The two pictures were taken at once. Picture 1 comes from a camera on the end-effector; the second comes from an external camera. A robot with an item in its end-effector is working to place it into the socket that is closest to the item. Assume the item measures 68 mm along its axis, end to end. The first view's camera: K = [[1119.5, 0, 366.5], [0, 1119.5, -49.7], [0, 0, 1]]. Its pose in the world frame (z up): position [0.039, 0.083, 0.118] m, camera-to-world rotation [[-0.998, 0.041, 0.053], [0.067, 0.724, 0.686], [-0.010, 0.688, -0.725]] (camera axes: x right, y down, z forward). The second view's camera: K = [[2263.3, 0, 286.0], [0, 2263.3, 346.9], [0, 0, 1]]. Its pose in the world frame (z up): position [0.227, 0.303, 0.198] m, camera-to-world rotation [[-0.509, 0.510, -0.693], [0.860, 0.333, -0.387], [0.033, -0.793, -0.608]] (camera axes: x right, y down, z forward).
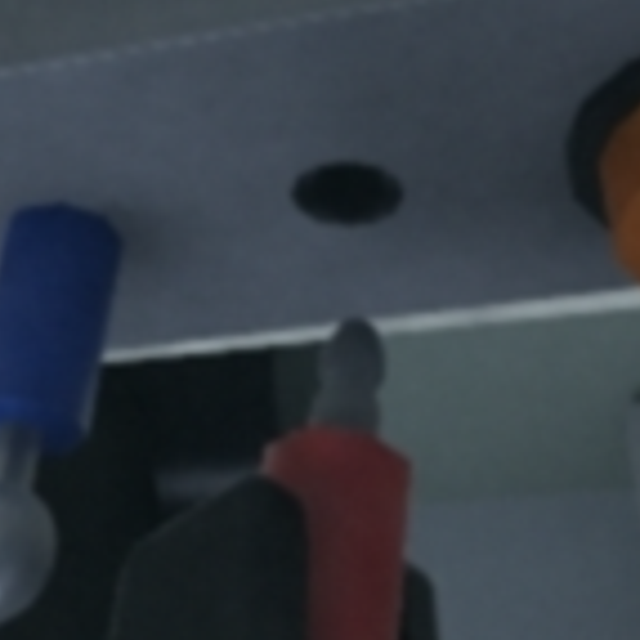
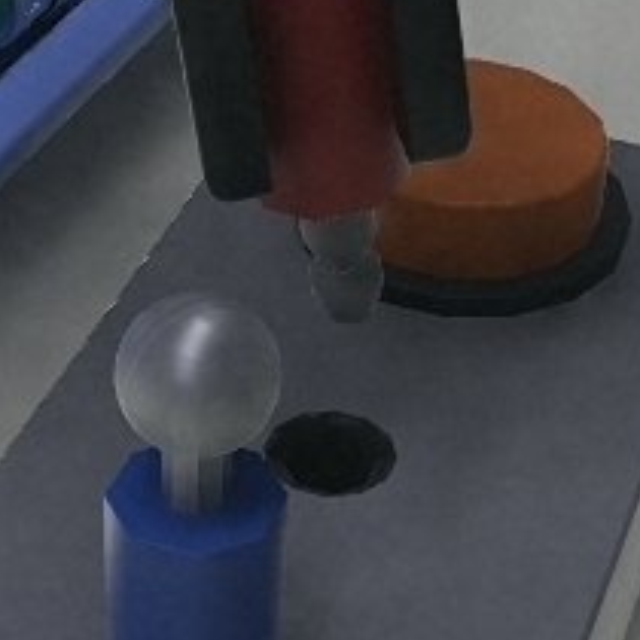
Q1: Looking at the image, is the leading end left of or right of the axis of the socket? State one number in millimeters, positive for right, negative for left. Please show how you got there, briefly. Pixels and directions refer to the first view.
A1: Leading end at (357, 329), socket at (347, 194)
Gap along the axis ≈ 19.3 mm
Pushed straight in, it lands at (360, 197)
Its miss has a component of 12.7 px right
Scale that way ≈ 7.33 px/mm
Offset = 12.7 / 7.33 = 1.7 mm
Answer: +1.7

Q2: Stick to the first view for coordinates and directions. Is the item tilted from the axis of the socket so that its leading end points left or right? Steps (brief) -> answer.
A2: Leading end at (357, 329)
30 mm back along its center line: (323, 579)
If it were straight, that would be at (353, 597)
The difference has a component of 29.7 px left
At about 9.66 px/mm, that's 29.7 / 9.66 = 3.1 mm
Its back end leans asin(3.1 / 30) = 6° that way, so its leading end points right
Answer: right

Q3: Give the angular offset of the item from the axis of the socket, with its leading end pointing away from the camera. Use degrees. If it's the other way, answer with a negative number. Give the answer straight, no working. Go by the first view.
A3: +8

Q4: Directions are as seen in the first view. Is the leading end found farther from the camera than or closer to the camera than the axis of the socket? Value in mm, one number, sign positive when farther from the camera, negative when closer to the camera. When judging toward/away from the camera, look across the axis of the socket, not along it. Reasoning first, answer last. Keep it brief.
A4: The first view: leading end at (357, 329), socket at (347, 194)
The second view: leading end at (351, 312), socket at (330, 452)
Let g be the gap along the axis, d the offset away from the first view's camera, and s the offset to the right in the first view
s ≈ 1.7 mm
In the first view it looks 16.3 mm out along the axis: 0.83 g + 0.56 d = 16.3
In the second view it looks 15.5 mm out along the axis: 0.77 g - 0.35 d + 0.54 s = 15.5
Solving: g = 19.2 mm, d = 0.6 mm
Answer: +0.6

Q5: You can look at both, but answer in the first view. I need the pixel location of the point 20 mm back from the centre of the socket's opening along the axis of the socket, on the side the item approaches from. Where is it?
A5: (343, 332)

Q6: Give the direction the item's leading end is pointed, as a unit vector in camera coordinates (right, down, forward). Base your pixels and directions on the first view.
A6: [0.11, -0.58, 0.81]

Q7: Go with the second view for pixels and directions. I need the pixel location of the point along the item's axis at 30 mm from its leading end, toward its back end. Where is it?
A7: (316, 78)

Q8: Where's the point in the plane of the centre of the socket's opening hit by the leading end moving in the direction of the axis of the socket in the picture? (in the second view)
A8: (342, 447)

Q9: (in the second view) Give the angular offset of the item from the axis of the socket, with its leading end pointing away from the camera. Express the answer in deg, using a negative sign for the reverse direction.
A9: +1
